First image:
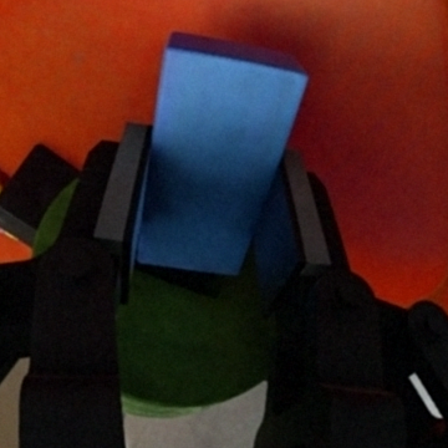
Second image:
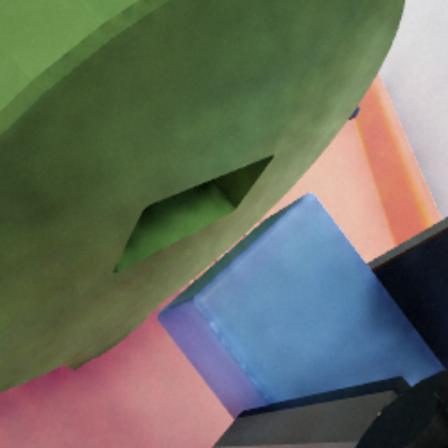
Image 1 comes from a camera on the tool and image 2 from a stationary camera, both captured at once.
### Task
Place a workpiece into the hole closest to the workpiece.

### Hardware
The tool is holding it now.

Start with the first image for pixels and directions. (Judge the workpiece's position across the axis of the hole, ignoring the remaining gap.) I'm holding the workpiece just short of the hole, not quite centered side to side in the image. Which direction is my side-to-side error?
Rightward.
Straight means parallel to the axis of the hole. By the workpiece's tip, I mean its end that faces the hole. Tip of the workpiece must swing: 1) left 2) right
1
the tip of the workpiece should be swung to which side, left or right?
left
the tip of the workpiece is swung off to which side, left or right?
right
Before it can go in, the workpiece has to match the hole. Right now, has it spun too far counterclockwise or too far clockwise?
counterclockwise
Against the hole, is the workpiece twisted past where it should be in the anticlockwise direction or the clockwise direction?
anticlockwise
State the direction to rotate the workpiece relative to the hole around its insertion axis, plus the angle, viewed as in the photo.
clockwise, 10.9°
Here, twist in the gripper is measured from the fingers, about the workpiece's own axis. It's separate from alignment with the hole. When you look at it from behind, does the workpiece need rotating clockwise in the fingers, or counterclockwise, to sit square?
counterclockwise
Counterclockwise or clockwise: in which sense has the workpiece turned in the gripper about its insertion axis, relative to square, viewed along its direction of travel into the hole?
Clockwise
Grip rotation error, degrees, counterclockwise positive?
-1.8°
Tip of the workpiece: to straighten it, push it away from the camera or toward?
Away
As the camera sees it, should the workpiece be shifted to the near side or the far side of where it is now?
the far side
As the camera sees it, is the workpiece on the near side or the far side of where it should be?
the near side
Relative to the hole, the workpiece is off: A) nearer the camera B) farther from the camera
A
